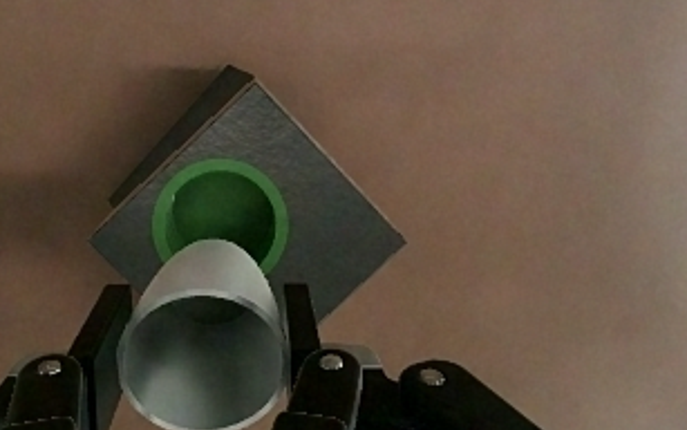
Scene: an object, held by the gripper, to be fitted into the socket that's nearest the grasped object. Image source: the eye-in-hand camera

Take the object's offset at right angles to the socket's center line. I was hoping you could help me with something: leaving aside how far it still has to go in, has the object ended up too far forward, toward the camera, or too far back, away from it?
back
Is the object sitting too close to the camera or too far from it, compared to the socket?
Too far
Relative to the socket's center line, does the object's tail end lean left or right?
Right
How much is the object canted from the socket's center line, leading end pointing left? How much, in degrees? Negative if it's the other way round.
+2
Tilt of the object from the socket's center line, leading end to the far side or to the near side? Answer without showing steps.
Near side
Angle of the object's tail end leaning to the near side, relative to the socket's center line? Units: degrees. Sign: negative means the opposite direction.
-12
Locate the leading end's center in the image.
(213, 277)
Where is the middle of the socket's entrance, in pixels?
(220, 226)
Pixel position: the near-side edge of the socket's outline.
(230, 171)
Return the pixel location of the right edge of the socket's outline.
(275, 235)
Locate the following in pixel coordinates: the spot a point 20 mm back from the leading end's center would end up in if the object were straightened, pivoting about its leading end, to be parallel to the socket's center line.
(207, 307)
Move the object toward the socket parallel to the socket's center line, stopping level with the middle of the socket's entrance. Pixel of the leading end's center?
(219, 237)
